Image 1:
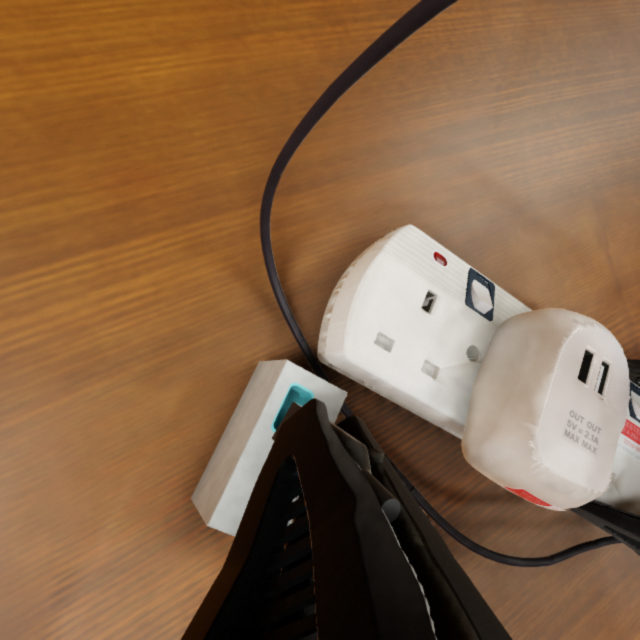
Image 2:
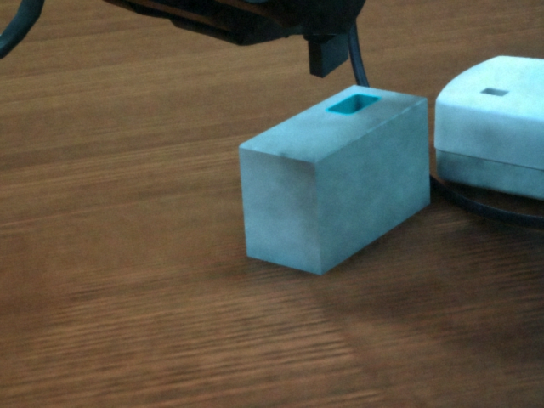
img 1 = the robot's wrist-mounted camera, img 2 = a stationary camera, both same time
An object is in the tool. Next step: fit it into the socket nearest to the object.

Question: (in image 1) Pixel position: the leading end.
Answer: (288,422)
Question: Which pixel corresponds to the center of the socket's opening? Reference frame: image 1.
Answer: (293,411)
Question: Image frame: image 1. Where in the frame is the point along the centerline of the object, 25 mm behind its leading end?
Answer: (327,456)
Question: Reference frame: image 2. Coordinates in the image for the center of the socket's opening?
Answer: (353,104)
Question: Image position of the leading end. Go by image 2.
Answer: (329,66)
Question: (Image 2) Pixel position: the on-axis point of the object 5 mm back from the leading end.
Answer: (328,50)
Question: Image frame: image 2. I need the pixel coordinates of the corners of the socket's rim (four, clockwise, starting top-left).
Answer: (325,110), (356,93), (381,97), (350,114)
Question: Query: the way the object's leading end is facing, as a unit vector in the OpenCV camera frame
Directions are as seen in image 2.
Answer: [0.07, 0.81, 0.58]
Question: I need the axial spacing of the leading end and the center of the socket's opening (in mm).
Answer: 12 mm
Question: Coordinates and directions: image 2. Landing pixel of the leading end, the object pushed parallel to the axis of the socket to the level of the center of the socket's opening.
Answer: (331,106)
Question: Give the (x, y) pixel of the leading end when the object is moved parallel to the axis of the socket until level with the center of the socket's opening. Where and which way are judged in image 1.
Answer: (275,419)
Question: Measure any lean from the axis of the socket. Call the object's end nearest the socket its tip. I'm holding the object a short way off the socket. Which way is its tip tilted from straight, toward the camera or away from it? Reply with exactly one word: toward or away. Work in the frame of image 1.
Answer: toward
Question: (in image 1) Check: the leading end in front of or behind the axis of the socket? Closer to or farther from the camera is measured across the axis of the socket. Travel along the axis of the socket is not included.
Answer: In front
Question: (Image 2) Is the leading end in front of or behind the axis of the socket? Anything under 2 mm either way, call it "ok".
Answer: ok
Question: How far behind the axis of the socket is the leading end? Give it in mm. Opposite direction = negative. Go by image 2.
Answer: -1
